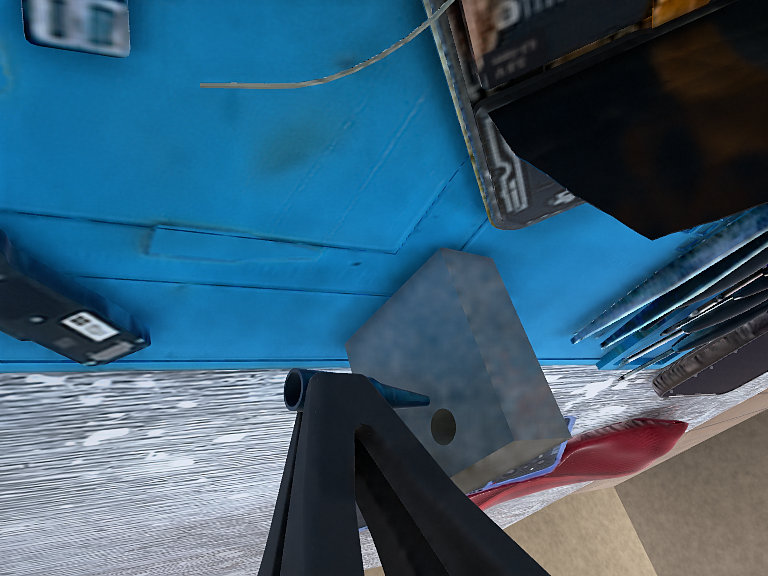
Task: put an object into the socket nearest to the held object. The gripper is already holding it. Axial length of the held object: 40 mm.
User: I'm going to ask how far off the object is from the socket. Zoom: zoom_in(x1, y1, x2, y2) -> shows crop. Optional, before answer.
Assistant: zoom_in(360, 310, 510, 460)
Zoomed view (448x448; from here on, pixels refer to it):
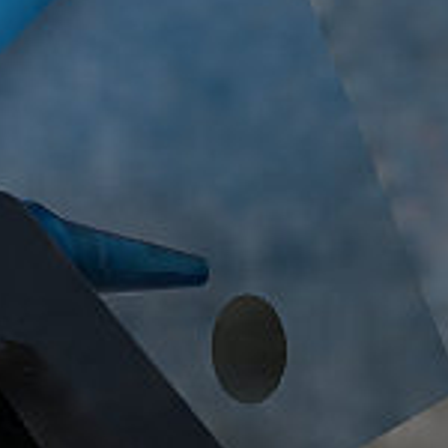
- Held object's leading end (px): [202, 272]
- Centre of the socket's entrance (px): [248, 349]
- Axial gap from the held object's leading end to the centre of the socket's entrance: 1.3 mm
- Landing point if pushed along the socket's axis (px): [214, 272]
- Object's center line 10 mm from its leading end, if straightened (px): [115, 272]
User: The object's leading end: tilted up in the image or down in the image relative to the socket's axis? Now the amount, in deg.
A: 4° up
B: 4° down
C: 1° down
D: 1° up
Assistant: B
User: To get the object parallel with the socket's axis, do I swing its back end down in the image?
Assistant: Yes
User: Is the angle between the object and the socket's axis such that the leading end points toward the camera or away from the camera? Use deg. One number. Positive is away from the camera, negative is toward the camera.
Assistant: -2
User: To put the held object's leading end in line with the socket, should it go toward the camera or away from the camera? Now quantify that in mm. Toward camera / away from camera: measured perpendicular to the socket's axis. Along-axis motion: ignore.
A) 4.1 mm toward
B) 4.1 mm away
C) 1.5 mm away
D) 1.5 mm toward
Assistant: A
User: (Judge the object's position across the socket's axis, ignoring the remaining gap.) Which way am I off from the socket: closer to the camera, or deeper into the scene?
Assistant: Deeper into the scene.
